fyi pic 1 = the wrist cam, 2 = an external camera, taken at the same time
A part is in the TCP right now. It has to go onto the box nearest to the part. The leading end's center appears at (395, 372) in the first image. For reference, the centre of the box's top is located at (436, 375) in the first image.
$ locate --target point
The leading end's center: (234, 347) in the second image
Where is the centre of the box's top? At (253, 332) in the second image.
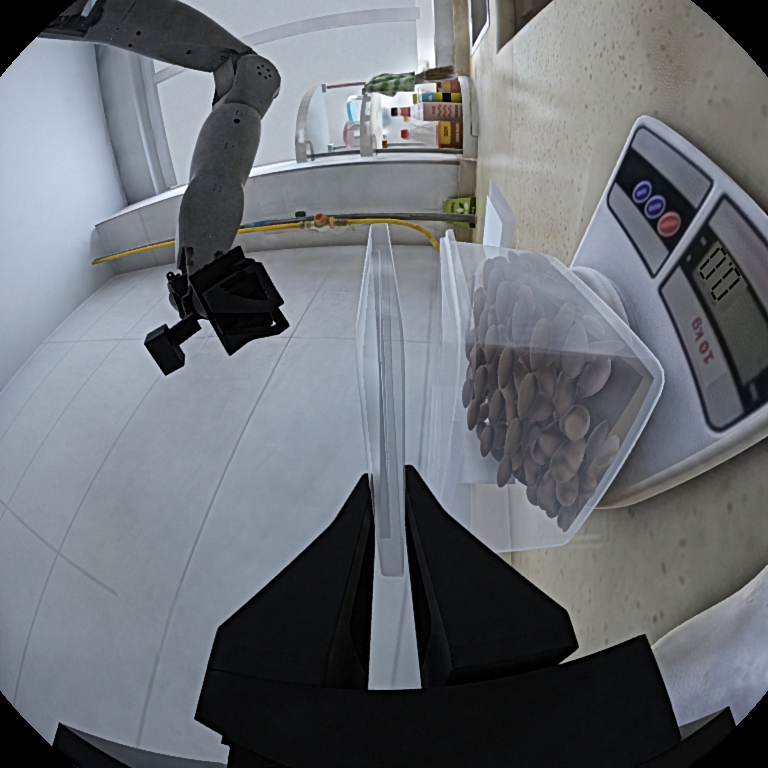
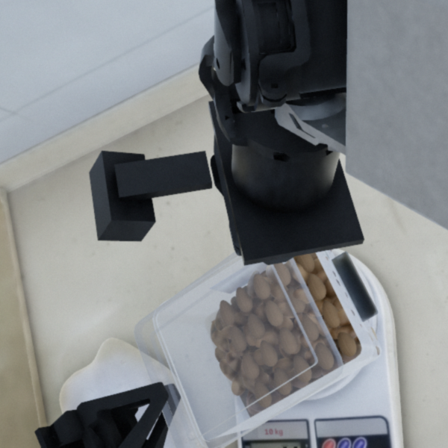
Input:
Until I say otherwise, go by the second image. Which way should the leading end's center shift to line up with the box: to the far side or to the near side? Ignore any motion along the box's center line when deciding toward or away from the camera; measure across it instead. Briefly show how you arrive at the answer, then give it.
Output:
The second image: leading end at (234, 347), box at (253, 332)
The first image: leading end at (395, 372), box at (436, 375)
Let g be the gap along the axis, d the offset away from the second image's camera, and s the offset downward in the second image
s ≈ 12.7 mm
In the second image it looks 14.1 mm out along the axis: 0.43 g + 0.9 d - 0.02 s = 14.1
In the first image it looks 20.8 mm out along the axis: 1.0 g - 0.01 d - 0.02 s = 20.8
Solving: g = 21.1 mm, d = 5.9 mm
Answer: near side

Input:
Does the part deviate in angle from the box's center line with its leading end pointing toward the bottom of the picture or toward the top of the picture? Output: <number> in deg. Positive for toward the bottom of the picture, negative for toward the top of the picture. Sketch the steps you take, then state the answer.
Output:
Leading end at (234, 347)
10 mm back along its center line: (226, 347)
If it were straight, that would be at (228, 346)
The difference has a component of 0.9 px toward the bottom of the picture
At about 1.3 px/mm, that's 0.9 / 1.3 = 0.7 mm
Its back end leans asin(0.7 / 10) = 4° that way, so its leading end points toward the top of the picture
Answer: -4

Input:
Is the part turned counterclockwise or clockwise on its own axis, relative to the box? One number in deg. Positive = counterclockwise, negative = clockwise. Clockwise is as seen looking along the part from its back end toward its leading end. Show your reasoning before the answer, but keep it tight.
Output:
Across its leading end, its midline runs from (204, 278) to (266, 421)
Matched to the box, that would run from (205, 278) to (265, 422)
So it's rolled about 0°
Answer: 0

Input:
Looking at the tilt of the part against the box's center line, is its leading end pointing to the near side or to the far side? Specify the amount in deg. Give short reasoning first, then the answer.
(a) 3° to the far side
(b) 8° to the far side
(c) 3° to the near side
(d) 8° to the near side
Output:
If it were straight, the part would be seen about 27° from end-on
It's seen about 35° from end-on
Its back end leans 35 - 27 = 8° to the far side, so its leading end points to the near side
Answer: d

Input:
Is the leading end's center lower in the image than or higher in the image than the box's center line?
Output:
lower

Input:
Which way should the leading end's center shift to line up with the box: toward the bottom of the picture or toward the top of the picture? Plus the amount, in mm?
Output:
12.7 mm up
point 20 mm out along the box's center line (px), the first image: (399, 372)
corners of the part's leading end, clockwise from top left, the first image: (386, 220), (404, 335), (403, 583), (392, 381)
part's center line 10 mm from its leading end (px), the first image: (375, 373)
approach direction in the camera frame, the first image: [0.99, 0.06, -0.13]
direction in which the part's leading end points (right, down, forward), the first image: [1.00, -0.04, -0.01]
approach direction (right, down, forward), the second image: [0.39, 0.23, 0.89]
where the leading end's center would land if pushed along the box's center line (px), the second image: (245, 347)
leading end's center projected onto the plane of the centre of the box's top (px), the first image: (437, 375)
